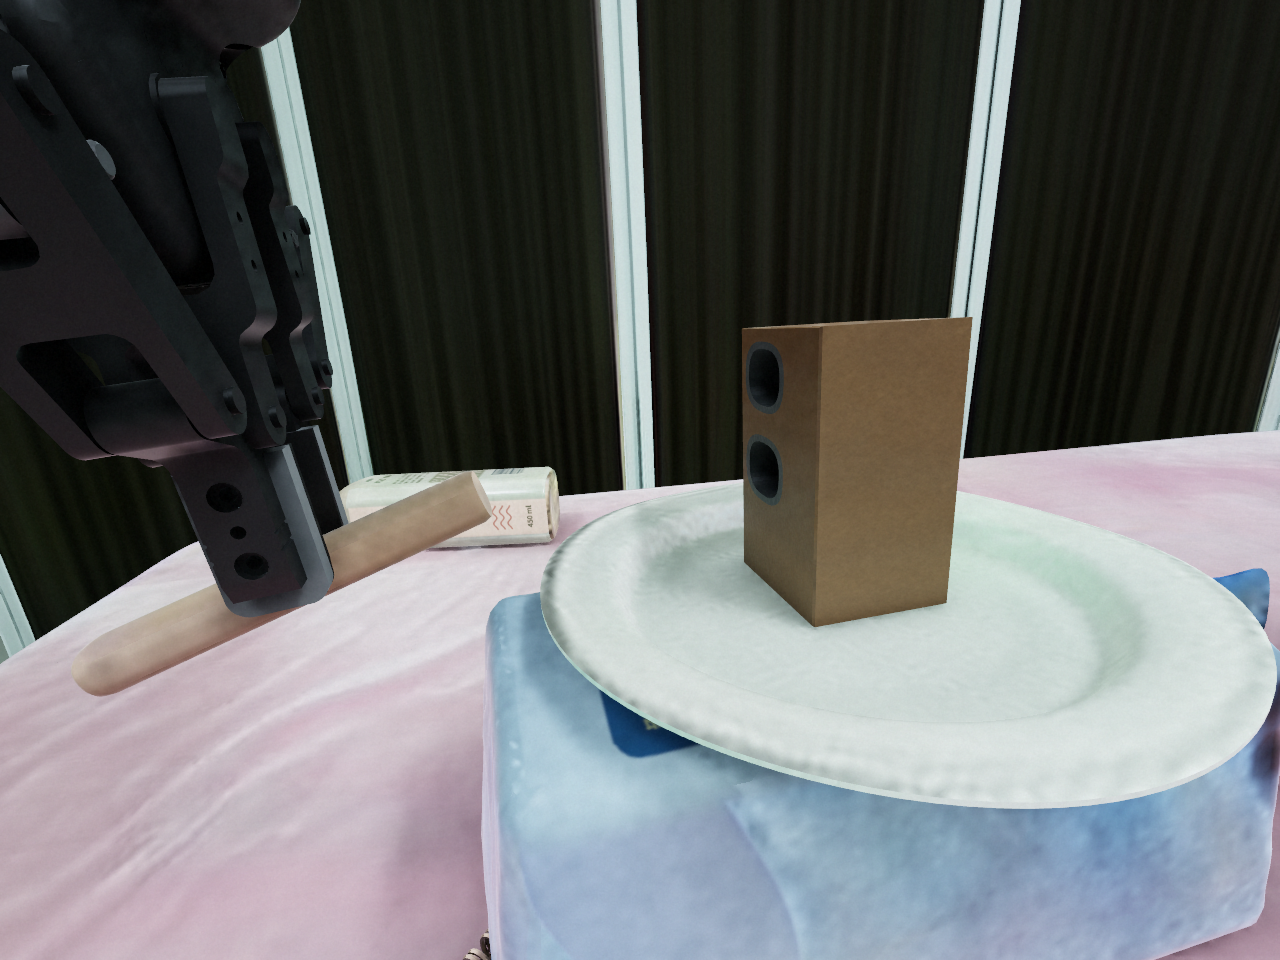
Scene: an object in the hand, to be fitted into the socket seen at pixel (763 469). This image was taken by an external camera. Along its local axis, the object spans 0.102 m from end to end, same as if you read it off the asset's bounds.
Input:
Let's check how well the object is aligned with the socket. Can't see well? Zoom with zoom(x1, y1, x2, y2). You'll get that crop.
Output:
zoom(220, 140, 910, 830)
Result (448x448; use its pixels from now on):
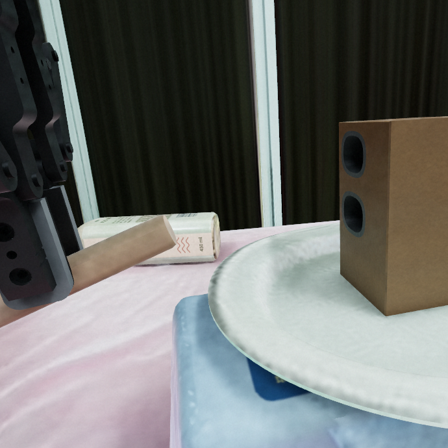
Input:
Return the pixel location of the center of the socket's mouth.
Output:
(352, 213)
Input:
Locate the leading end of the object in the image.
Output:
(170, 229)
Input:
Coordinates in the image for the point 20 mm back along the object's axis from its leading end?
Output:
(124, 250)
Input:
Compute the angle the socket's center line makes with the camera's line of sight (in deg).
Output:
65.8 degrees
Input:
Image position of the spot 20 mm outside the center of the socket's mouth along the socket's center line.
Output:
(314, 218)
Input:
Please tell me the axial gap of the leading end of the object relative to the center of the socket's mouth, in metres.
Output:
0.0869 m
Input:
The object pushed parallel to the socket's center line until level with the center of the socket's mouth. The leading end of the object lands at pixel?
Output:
(362, 207)
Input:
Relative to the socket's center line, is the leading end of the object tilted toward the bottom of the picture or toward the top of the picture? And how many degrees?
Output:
Up, 18.5 degrees
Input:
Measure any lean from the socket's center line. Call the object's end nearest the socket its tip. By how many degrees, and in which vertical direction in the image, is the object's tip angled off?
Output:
18.5° up
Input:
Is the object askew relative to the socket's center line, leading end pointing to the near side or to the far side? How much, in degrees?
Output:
Near side, 3.9 degrees
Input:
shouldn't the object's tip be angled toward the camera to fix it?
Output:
no
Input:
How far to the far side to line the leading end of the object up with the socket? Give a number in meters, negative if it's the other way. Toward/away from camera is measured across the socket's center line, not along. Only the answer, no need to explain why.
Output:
0.0111
